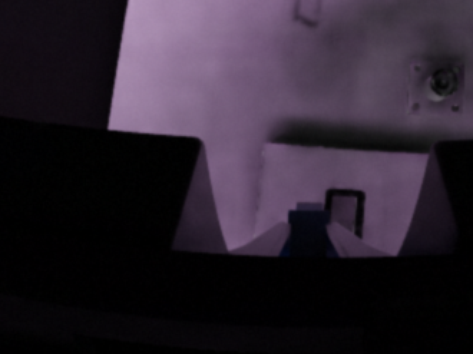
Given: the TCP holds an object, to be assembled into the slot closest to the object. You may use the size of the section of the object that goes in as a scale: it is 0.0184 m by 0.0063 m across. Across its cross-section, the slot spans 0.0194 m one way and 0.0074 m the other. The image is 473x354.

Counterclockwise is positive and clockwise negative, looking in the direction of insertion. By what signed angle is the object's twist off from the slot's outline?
+4°

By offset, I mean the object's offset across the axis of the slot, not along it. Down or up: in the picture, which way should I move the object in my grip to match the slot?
down

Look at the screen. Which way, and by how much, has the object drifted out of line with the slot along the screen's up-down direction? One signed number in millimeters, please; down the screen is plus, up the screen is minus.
-0.8 mm

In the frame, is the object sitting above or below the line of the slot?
Above

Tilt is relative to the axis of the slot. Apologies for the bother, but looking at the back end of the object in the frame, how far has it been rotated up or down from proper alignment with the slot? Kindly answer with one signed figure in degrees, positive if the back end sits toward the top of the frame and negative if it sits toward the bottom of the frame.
-13°

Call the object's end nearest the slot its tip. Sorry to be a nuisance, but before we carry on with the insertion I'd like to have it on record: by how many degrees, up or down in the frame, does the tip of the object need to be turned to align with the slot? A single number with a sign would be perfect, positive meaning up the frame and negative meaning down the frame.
-13°

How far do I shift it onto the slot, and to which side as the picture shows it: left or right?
9.1 mm to the right
